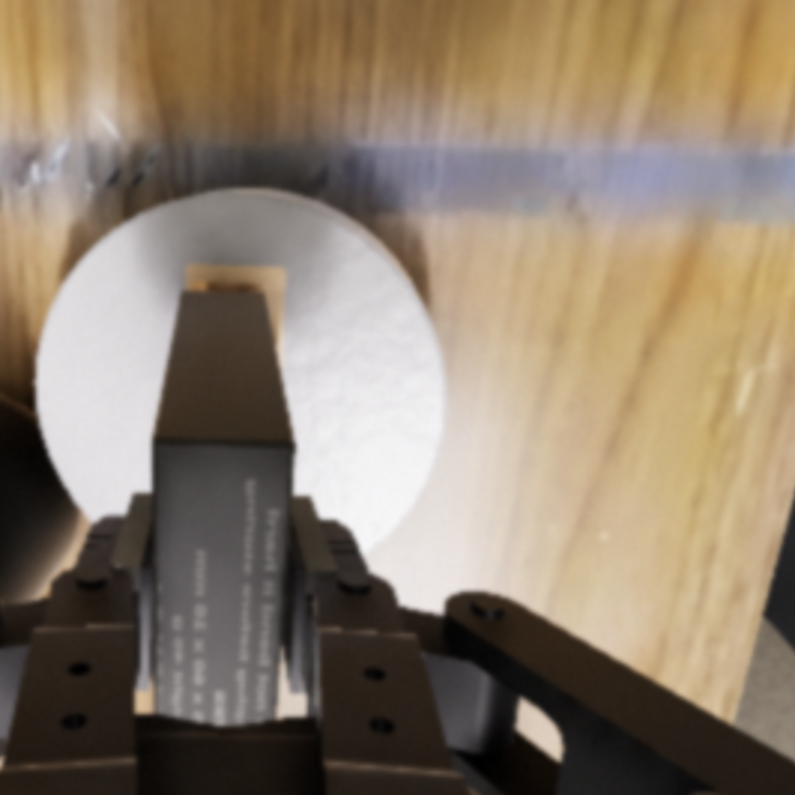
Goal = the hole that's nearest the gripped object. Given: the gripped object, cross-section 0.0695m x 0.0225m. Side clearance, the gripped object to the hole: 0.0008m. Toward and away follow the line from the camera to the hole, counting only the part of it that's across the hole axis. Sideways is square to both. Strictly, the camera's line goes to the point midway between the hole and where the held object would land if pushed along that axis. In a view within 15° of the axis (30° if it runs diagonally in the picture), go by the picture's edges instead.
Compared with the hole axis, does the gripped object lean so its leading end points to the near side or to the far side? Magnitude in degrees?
1° to the near side

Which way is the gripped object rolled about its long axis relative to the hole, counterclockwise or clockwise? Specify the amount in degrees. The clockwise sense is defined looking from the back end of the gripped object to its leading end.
1° clockwise

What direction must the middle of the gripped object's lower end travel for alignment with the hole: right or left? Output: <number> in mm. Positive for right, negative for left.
2.8

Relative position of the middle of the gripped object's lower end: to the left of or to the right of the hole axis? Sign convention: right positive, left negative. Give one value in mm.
-2.8

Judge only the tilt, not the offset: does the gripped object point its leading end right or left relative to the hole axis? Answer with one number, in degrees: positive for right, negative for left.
-11

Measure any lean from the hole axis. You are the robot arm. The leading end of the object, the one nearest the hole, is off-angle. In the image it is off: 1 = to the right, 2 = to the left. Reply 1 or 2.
2
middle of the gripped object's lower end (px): [219, 411]
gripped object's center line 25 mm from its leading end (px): [219, 451]
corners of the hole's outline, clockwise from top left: [191, 281], [279, 284], [271, 523], [191, 517]
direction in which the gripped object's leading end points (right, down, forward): [-0.01, -0.38, 0.93]
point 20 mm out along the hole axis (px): [221, 430]

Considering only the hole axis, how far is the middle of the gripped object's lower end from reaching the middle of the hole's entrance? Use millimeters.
Can't tell exactly at this size: probably 0 to 14 mm. A closer look would settle it.
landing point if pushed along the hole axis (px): [222, 406]
